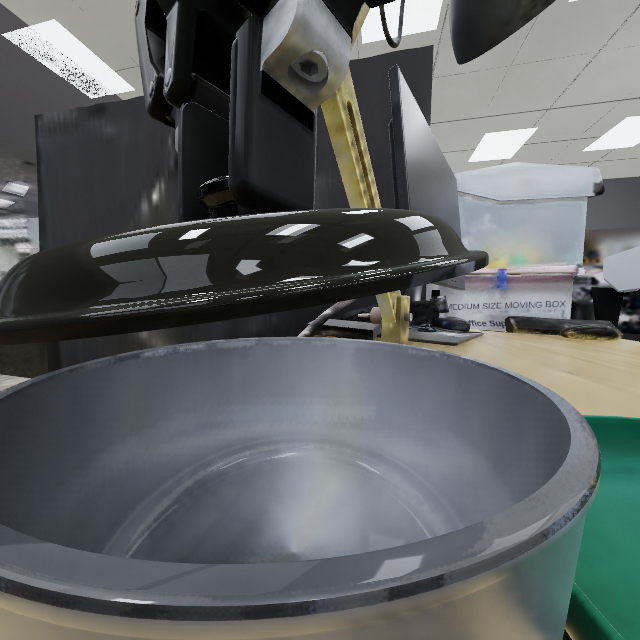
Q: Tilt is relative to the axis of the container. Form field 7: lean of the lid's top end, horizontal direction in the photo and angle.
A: Left, 9°
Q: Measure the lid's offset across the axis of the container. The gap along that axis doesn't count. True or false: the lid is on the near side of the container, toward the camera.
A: False
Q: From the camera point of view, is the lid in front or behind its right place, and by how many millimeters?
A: Behind, 11.2 mm
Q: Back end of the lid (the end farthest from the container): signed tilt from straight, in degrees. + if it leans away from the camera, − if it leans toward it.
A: -7°
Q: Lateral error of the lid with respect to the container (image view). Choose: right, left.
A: Left
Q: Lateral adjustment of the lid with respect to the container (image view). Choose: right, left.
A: Right
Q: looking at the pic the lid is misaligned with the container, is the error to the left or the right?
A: to the left
